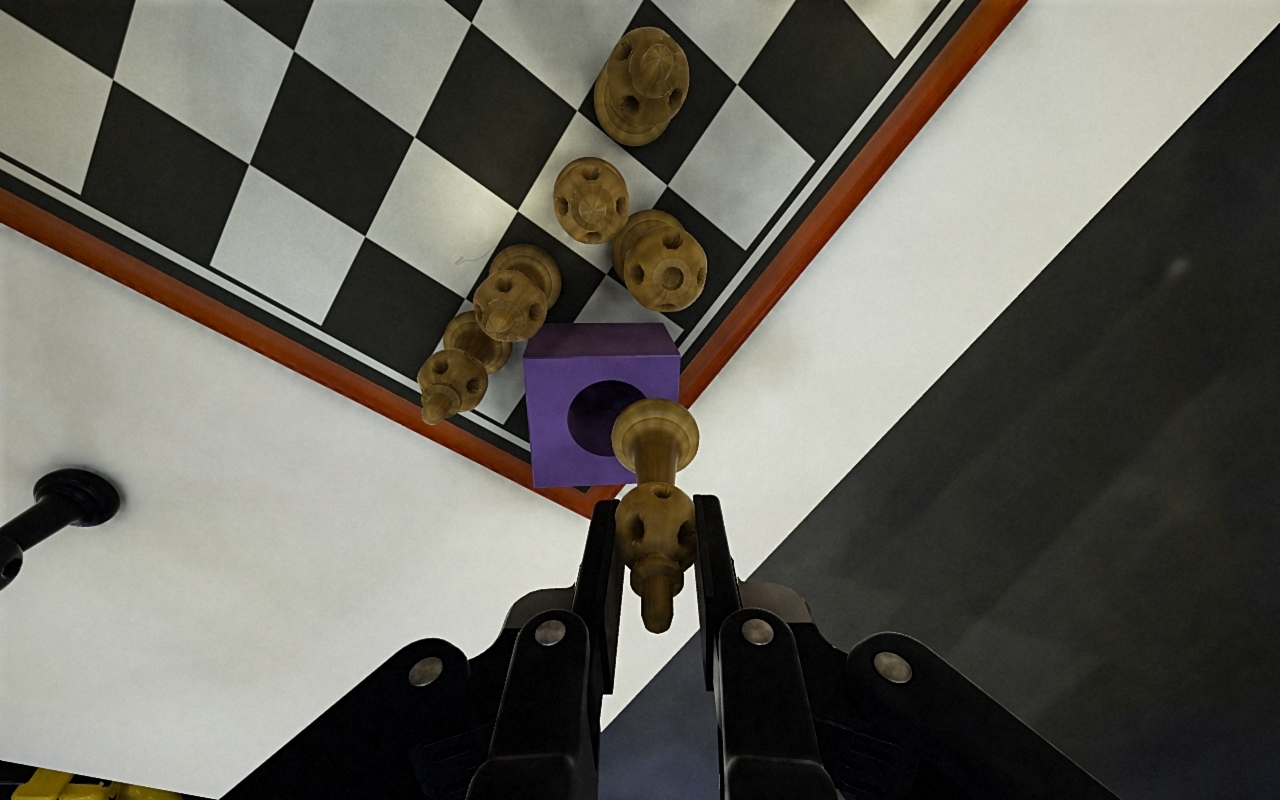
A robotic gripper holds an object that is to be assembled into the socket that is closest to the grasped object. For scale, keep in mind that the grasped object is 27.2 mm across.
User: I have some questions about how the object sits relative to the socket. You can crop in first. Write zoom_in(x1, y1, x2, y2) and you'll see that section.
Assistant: zoom_in(430, 320, 900, 790)
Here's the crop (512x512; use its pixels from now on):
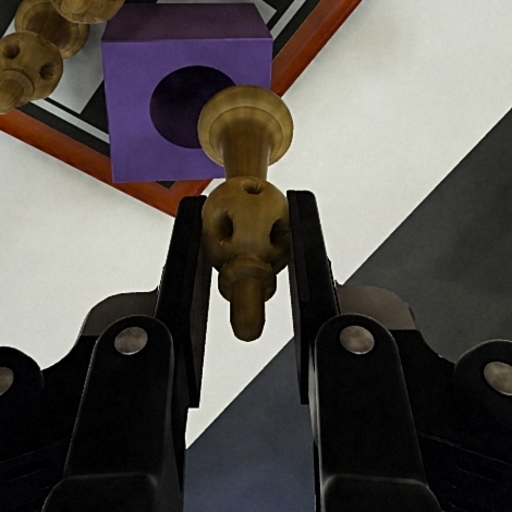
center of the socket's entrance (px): (196, 108)
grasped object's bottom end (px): (245, 123)
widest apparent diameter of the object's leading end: 93 px
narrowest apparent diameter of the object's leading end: 78 px
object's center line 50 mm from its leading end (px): (246, 256)
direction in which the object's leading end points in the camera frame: [0.02, -0.48, 0.87]
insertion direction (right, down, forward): [-0.10, -0.41, 0.90]
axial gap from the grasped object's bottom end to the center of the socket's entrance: 19.4 mm
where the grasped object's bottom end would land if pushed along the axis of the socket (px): (237, 94)
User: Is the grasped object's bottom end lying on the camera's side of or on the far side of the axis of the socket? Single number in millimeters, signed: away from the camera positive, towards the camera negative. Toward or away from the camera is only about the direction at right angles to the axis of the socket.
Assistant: -2.2
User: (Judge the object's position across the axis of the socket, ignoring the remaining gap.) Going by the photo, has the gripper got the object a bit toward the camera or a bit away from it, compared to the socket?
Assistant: A bit toward the camera, 2.2 mm.
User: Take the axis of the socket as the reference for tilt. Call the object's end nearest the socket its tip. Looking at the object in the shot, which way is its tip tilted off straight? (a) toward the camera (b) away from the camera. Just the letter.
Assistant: a
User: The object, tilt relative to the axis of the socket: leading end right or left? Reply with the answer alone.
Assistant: right
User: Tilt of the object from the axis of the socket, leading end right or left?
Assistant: right
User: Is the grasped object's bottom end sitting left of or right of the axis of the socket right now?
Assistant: right
